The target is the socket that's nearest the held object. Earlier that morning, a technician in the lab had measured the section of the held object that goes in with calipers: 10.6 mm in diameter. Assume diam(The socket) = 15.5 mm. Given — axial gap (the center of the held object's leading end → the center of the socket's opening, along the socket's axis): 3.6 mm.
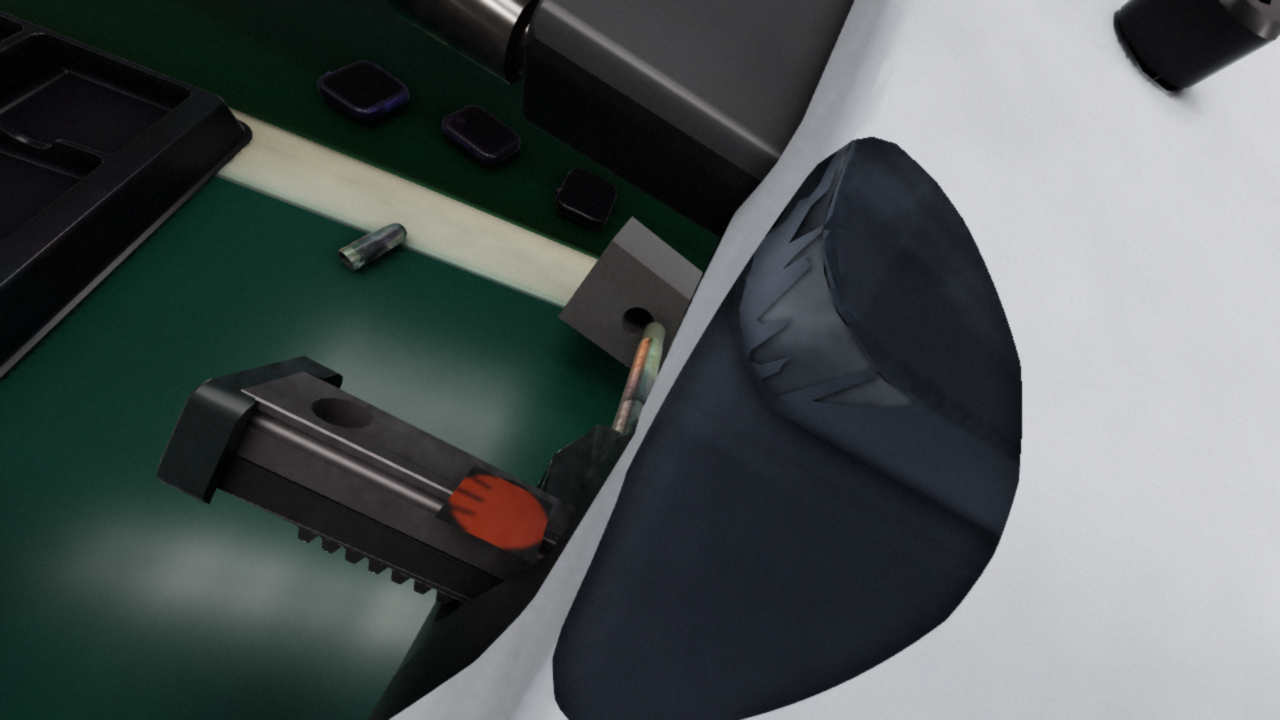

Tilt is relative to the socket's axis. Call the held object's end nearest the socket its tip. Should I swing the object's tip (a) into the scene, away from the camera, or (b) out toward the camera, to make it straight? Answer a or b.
a
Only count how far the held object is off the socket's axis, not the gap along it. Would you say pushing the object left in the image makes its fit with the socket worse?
No
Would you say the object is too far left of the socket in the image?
No
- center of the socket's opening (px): (637, 322)
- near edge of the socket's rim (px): (642, 308)
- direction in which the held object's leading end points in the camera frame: [0.14, -0.49, 0.86]
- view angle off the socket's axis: 25°
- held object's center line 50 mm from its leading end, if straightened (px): (639, 385)
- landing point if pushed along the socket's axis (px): (655, 327)
